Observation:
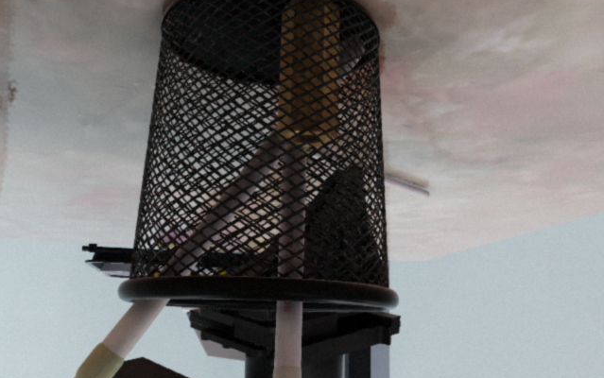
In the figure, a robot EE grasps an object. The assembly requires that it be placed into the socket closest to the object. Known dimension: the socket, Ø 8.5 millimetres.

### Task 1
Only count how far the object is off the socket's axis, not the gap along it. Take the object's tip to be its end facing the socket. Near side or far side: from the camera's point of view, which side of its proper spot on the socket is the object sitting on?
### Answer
Far side
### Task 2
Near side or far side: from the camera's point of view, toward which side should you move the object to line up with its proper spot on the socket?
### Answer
Near side
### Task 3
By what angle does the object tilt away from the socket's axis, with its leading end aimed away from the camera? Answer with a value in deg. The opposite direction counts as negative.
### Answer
+12
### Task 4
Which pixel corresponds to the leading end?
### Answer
[295, 144]
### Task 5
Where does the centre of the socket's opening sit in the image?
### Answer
[307, 139]
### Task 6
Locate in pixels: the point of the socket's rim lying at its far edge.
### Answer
[307, 143]
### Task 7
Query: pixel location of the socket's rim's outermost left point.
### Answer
[293, 138]
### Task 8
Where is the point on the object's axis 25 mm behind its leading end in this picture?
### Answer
[292, 218]
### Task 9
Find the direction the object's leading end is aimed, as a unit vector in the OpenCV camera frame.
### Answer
[0.02, -0.91, 0.42]
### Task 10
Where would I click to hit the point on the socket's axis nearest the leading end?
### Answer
[307, 141]
